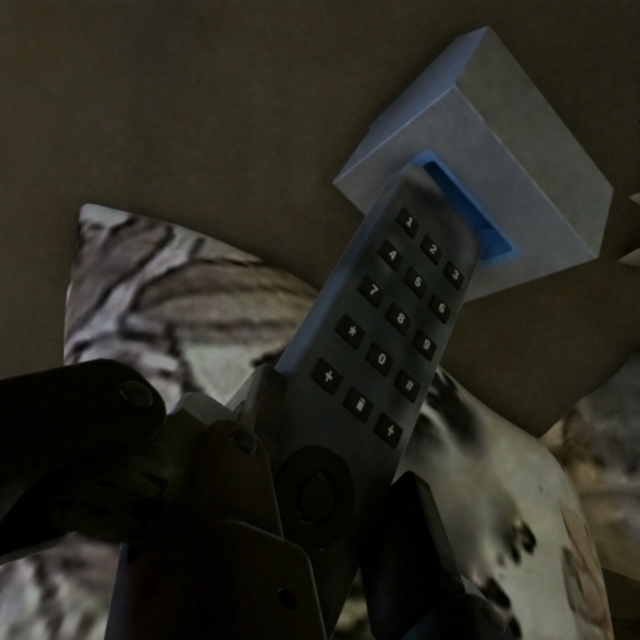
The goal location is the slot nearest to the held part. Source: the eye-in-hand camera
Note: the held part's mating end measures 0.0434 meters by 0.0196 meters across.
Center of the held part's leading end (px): x=431, y=213
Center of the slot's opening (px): x=451, y=218
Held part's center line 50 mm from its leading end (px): x=382, y=314
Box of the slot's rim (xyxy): [402, 160, 511, 259]
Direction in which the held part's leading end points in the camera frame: [0.42, -0.75, 0.51]
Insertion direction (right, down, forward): [0.44, -0.74, 0.51]
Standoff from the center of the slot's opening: 1.5 mm
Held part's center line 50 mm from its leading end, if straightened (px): x=380, y=312
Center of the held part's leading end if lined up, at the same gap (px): x=450, y=221
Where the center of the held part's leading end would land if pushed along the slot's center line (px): x=432, y=211
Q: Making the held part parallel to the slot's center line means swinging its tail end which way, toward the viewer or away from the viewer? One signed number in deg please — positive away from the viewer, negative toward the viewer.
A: -0.1
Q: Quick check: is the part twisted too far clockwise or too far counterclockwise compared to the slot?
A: clockwise
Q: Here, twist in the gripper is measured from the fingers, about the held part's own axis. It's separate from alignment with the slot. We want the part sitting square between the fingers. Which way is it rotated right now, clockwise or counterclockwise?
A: Right now it's rotated clockwise, by 12.6°.
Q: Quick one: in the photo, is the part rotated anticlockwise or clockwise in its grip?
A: It's rotated clockwise in its grip.
